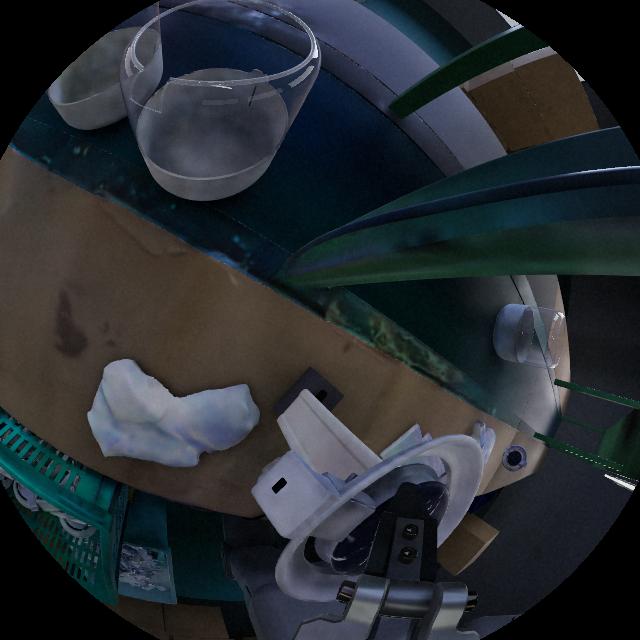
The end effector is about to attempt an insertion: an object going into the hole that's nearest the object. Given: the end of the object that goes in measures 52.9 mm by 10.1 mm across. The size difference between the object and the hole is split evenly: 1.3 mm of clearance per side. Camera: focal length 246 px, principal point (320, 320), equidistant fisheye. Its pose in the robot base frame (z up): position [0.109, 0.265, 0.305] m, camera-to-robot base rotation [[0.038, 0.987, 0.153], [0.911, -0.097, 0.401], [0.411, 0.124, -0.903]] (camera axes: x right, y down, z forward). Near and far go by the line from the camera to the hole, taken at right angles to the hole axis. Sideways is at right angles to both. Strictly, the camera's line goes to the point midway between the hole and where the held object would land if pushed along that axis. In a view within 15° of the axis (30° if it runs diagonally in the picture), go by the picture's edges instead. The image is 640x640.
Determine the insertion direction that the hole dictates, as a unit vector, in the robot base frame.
[0.00, 0.00, -1.00]
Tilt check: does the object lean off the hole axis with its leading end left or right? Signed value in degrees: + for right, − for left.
1
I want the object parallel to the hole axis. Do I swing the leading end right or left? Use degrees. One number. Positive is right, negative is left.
-1
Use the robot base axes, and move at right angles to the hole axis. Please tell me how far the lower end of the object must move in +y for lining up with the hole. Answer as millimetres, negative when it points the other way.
25.0
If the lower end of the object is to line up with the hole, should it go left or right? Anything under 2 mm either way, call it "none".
right
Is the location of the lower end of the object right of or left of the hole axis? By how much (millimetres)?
left, 16.0 mm
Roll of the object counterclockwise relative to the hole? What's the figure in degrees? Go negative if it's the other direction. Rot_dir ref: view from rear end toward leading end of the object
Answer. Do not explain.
2
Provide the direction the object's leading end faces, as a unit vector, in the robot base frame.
[0.06, 0.05, -1.00]
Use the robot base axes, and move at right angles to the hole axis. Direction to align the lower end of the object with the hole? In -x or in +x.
+x
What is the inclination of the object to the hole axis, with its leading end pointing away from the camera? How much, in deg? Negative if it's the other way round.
4
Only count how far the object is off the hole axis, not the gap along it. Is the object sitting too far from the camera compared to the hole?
No
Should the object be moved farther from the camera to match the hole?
Yes
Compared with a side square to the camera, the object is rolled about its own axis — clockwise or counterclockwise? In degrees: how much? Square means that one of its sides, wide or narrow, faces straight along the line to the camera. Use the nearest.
counterclockwise, 17°
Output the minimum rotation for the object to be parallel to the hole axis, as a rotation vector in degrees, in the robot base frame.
[-3, 3, 0]
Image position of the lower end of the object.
(293, 406)
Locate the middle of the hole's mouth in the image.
(310, 407)
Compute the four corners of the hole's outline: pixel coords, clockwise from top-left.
(322, 388), (328, 393), (299, 425), (292, 420)
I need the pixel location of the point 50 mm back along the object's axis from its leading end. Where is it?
(306, 426)
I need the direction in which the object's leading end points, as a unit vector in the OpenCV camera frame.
[-0.37, -0.07, 0.93]
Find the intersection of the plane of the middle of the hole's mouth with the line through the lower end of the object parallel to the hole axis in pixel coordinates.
(290, 403)
